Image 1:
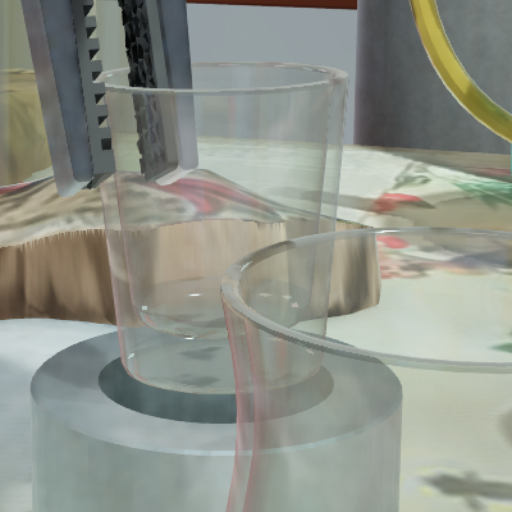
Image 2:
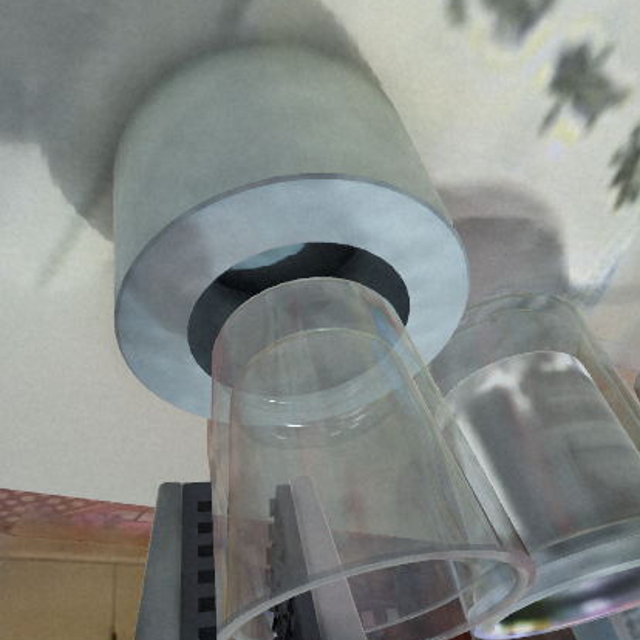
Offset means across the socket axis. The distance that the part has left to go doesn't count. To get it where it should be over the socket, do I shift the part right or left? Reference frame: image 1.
left
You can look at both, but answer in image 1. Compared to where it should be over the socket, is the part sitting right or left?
right
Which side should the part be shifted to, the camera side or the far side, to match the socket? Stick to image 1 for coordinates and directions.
The far side, 1.4 mm.
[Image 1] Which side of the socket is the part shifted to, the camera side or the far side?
The camera side, 1.4 mm.
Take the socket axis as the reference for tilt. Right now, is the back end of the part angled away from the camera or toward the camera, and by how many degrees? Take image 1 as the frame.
Away from the camera, 3 degrees
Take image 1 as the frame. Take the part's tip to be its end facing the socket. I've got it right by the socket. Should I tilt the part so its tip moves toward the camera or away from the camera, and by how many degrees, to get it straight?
Tip away from the camera, 3°
